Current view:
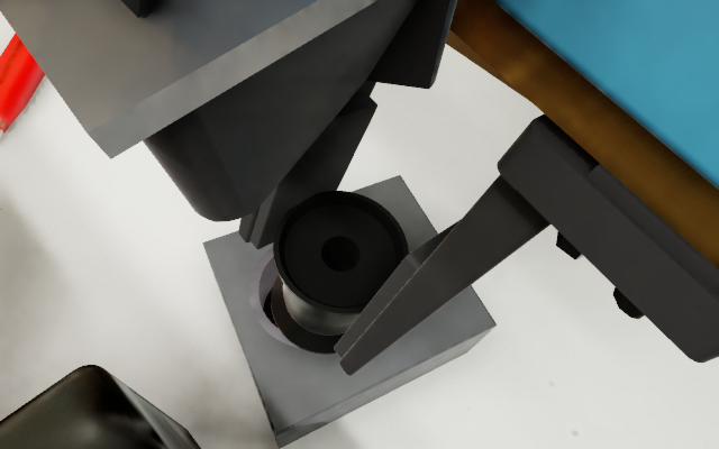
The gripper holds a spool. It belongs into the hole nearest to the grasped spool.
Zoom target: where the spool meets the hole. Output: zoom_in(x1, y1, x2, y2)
zoom_in(150, 179, 420, 449)
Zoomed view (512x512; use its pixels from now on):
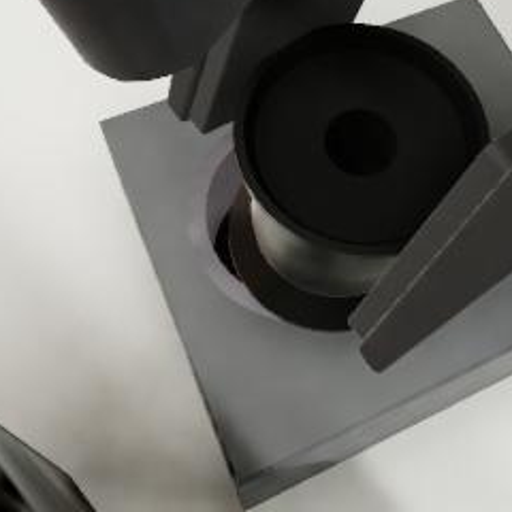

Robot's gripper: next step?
Swing the spool's tail end 4° left, pivoting on its bottom. Move the spool 4.4 mm left and 5.6 mm away from the camera. Then slide it straight in.

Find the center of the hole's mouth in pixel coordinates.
(306, 206)

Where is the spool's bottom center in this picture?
(332, 230)

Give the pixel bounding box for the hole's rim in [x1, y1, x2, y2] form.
[205, 120, 404, 303]

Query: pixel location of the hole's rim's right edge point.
(404, 215)

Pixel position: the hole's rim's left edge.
(206, 197)

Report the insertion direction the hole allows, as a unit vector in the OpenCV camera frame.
[-0.11, 0.52, 0.85]

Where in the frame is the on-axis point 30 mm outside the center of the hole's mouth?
(312, 115)

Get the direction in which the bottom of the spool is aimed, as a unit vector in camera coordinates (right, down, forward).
[-0.18, 0.49, 0.85]

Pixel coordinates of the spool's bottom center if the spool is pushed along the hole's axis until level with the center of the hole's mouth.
(330, 242)
